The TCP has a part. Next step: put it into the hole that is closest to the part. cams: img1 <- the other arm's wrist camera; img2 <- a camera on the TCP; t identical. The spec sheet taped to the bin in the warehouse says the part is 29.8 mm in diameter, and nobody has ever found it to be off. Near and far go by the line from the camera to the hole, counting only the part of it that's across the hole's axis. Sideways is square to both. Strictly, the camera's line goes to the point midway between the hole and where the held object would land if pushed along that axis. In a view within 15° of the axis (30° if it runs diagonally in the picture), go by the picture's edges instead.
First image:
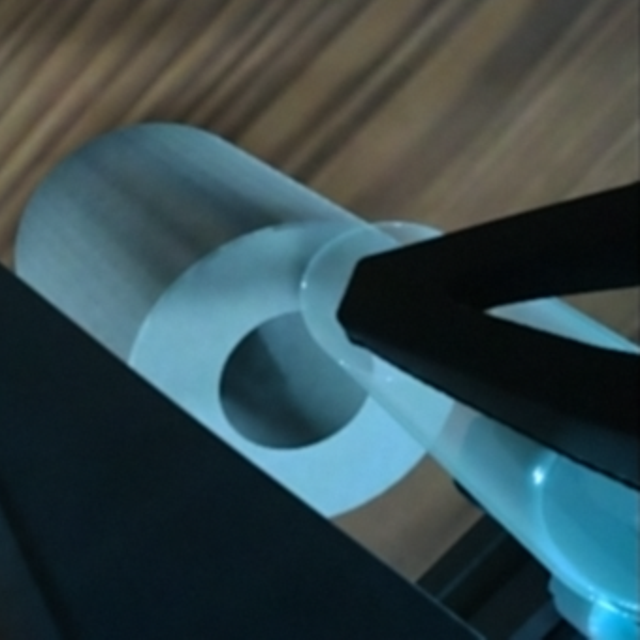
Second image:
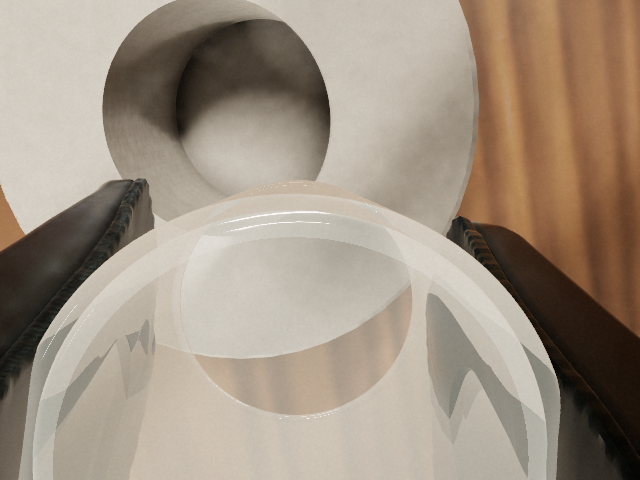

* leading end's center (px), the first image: [395, 301]
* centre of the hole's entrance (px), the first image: [296, 381]
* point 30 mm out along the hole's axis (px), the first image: [474, 540]
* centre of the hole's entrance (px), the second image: [213, 121]
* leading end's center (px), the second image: [297, 303]
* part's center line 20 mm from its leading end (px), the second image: [296, 354]
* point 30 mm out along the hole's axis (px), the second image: [91, 136]
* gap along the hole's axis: 9 mm
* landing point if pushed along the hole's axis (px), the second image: [309, 282]
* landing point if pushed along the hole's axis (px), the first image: [348, 270]
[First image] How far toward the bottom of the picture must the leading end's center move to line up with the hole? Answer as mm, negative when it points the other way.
+23
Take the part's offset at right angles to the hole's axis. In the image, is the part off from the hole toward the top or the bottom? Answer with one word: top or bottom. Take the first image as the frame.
top
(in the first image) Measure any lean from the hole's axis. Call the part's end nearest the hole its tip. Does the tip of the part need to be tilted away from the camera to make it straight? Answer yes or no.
no
